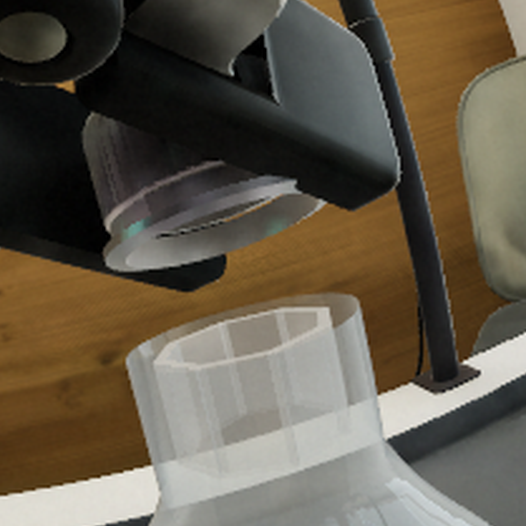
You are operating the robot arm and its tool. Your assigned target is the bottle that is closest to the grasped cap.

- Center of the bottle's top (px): (243, 335)
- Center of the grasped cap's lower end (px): (224, 234)
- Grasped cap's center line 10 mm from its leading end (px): (198, 155)
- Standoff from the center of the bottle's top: 11.8 mm
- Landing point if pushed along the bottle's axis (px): (248, 334)
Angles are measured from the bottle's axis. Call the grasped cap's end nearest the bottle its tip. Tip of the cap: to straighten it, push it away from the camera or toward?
Away
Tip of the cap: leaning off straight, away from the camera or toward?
Toward
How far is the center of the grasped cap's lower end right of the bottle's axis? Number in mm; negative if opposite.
0.5
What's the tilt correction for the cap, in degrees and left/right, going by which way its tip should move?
3° left
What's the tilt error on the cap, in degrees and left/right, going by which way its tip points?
3° right
